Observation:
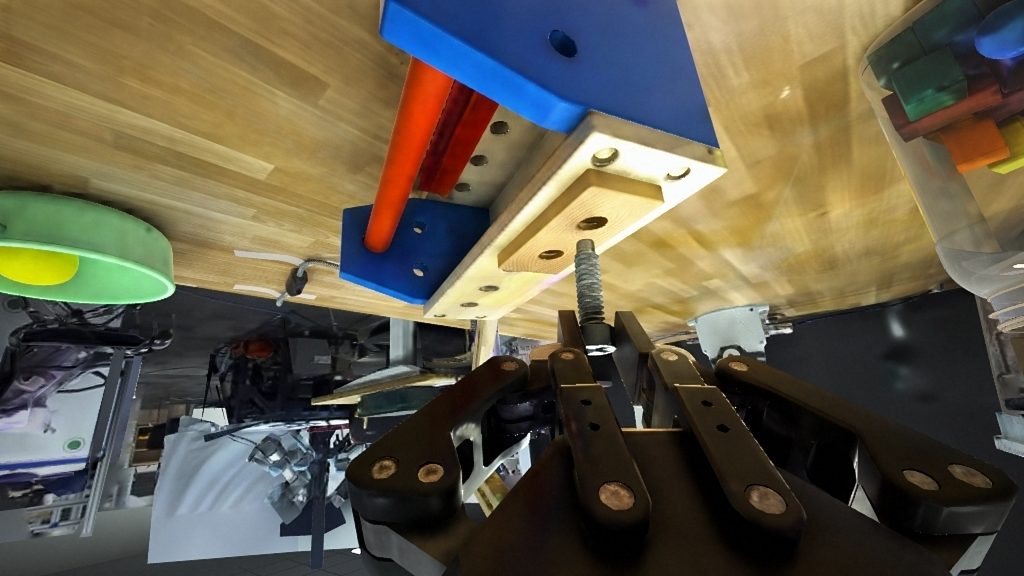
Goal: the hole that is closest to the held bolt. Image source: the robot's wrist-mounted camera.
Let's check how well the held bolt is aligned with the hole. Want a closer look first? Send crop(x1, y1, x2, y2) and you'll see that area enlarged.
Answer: crop(540, 180, 680, 320)
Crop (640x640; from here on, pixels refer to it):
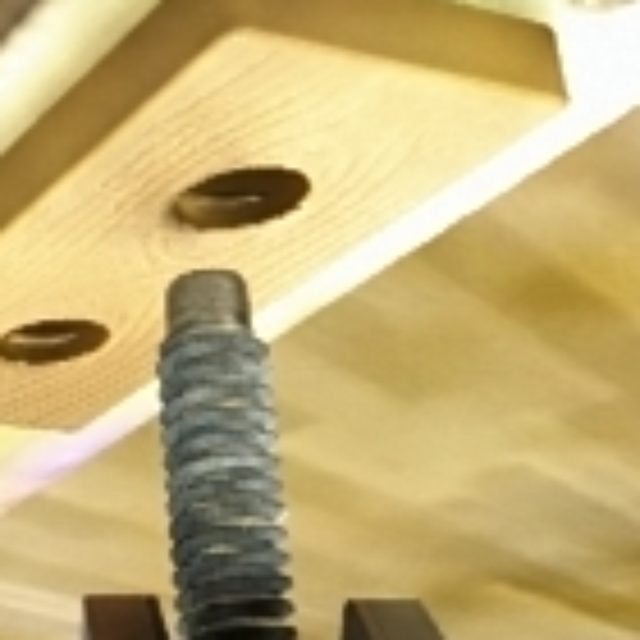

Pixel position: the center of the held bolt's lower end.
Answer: (205, 284)

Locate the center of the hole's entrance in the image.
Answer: (242, 200)

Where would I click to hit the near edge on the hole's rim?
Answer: (238, 169)

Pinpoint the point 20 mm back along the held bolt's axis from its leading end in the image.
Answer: (222, 467)

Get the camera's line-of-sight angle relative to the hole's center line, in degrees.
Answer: 64

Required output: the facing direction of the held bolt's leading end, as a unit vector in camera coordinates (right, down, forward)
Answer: [-0.02, -0.93, 0.36]

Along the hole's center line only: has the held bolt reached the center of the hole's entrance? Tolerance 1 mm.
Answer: no

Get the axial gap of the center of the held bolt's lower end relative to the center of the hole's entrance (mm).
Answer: 5.9

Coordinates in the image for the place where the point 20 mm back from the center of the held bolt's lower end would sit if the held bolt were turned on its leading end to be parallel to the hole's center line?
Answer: (234, 469)

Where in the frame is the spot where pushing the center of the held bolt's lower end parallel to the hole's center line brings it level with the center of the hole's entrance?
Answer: (197, 232)

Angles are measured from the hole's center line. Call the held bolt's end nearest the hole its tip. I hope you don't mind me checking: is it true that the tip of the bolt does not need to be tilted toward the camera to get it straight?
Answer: No

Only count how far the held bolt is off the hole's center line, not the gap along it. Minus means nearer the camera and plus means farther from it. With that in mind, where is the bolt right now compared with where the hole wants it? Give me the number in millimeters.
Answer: +5.3 mm

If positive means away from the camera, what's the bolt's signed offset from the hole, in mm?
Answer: +5.3 mm

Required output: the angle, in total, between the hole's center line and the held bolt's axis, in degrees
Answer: 5
